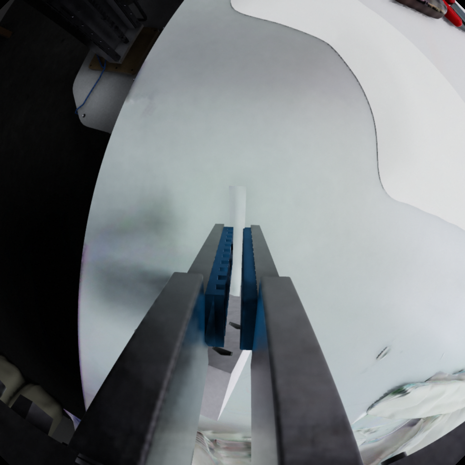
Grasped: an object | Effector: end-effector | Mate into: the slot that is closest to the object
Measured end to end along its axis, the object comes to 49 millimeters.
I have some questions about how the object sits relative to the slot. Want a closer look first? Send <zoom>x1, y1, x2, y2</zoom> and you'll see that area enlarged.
<zoom>170, 210, 320, 360</zoom>
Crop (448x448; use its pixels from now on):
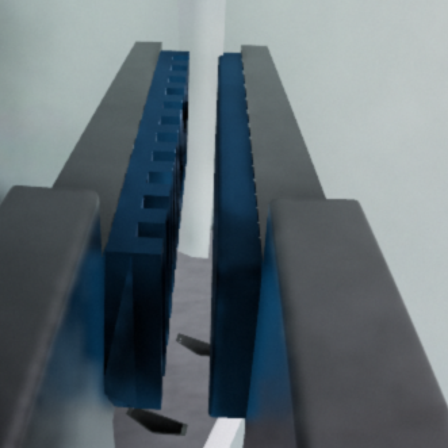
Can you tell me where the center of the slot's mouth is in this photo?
[200, 348]
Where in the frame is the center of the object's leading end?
[192, 254]
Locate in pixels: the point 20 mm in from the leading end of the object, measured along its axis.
[195, 136]
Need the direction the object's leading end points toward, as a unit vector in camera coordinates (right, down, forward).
[-0.02, 0.94, 0.33]
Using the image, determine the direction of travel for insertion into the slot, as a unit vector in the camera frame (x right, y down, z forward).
[-0.17, 0.96, 0.23]
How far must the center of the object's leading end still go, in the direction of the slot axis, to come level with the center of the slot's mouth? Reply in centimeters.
1.60 cm
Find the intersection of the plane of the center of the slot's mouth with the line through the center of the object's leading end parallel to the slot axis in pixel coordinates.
[175, 336]
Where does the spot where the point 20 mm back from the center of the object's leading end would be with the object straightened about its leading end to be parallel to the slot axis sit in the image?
[217, 132]
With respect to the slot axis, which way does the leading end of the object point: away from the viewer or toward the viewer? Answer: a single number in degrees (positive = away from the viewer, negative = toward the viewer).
7
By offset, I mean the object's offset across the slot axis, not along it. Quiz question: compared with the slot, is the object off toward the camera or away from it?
Away from it
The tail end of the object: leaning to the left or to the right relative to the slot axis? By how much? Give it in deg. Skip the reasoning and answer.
8 deg left
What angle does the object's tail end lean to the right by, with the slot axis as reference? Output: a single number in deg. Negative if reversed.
-8
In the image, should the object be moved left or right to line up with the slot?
Right
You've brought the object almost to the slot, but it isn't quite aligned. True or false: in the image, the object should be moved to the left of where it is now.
False
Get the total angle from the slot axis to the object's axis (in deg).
11
